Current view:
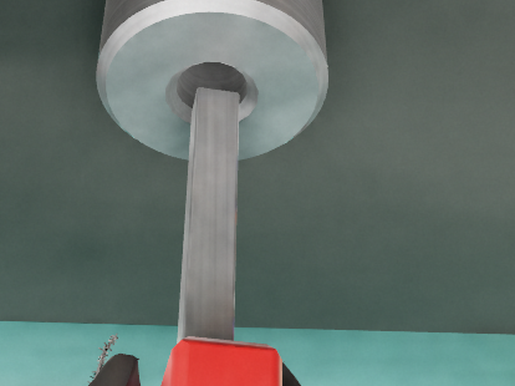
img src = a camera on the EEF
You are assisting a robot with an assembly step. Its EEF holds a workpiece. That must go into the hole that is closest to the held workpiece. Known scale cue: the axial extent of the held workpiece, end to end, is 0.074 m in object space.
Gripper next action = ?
It's lined up and straight, so guide it straight in.
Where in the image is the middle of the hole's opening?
[211, 96]
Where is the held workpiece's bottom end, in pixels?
[215, 102]
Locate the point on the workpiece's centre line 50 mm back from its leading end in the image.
[204, 346]
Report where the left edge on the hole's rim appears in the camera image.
[168, 95]
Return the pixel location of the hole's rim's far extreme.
[211, 125]
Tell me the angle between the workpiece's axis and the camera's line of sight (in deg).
48.1°
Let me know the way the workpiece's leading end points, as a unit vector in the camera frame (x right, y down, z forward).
[0.04, -0.87, 0.50]
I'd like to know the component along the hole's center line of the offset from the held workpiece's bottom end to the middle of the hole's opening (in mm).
1.2 mm
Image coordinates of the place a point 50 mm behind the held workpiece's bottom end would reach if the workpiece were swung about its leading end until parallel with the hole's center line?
[209, 344]
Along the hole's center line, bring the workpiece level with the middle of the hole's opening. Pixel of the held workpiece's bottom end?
[215, 97]
